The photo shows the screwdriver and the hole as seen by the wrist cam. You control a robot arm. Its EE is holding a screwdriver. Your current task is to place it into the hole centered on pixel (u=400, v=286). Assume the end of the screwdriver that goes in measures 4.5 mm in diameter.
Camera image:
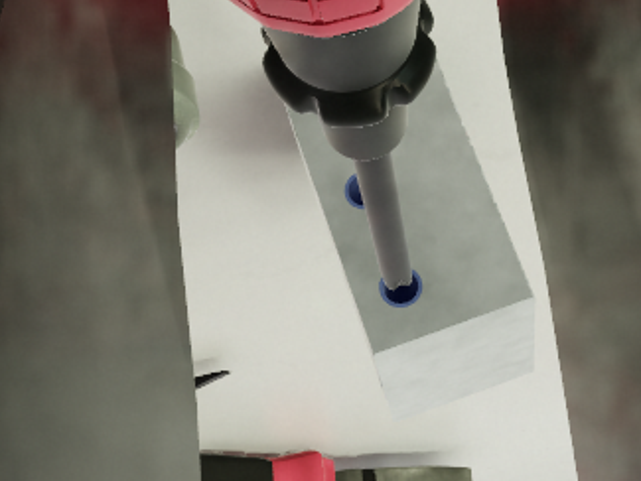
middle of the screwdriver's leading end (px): (398, 282)
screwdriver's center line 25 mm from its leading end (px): (388, 233)
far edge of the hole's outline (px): (397, 270)
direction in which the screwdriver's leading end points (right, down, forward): [0.01, 0.35, 0.94]
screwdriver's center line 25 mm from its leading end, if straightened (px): (383, 216)
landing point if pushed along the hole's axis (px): (411, 340)
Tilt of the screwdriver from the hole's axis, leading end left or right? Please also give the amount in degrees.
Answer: 0.2 degrees left
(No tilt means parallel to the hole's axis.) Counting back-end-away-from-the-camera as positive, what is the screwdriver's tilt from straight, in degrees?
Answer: -5.9 degrees
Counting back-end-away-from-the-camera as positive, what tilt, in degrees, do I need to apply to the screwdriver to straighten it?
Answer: 5.9 degrees
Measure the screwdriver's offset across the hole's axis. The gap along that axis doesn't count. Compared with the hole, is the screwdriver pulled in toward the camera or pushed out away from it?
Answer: Pulled in
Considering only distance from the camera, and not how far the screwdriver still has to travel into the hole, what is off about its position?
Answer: It is too close to the camera
